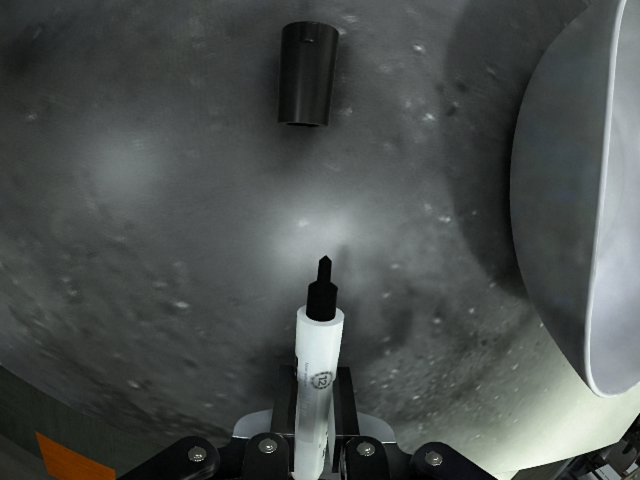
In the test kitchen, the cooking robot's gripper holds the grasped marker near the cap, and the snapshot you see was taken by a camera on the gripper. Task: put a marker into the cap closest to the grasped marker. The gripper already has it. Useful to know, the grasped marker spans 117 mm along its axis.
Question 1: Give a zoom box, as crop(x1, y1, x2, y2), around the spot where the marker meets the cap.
crop(120, 50, 480, 410)
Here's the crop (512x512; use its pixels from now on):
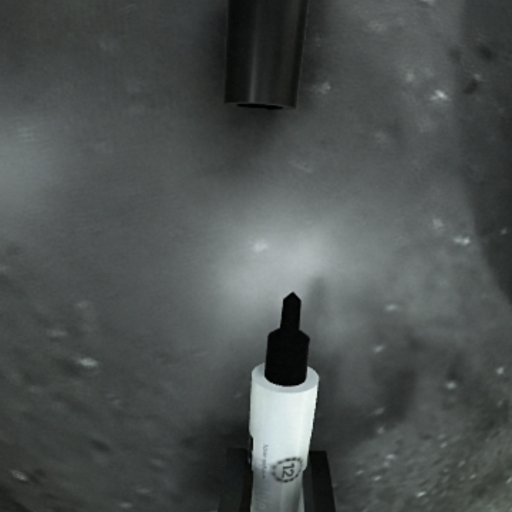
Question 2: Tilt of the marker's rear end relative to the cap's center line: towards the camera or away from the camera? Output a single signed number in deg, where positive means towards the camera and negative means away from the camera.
-0.5
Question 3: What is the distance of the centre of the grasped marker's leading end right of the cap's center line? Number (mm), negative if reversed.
10
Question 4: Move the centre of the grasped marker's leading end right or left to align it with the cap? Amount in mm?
10 mm left
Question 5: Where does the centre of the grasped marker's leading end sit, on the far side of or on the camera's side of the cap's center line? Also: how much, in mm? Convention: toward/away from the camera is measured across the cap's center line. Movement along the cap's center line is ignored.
Hard to tell from this view: probably between 14 mm to the camera's side and 1 mm to the camera's side. A closer look or another angle would help.
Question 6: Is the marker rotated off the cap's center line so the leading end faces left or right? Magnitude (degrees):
0.3° right
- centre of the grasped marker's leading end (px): (293, 291)
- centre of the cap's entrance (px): (260, 106)
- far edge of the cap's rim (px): (261, 108)
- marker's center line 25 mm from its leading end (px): (284, 390)
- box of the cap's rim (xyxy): [236, 103, 284, 108]
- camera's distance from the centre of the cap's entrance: 10.1 cm
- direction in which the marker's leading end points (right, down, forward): [0.08, -0.96, -0.27]
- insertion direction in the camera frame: [0.07, -0.96, -0.26]
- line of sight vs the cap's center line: 84.6°
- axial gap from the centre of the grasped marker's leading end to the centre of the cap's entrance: 40 mm
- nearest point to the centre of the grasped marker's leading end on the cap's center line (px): (249, 279)
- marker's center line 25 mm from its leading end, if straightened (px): (284, 390)
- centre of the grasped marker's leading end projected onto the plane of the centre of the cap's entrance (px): (307, 106)
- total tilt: 0.6°
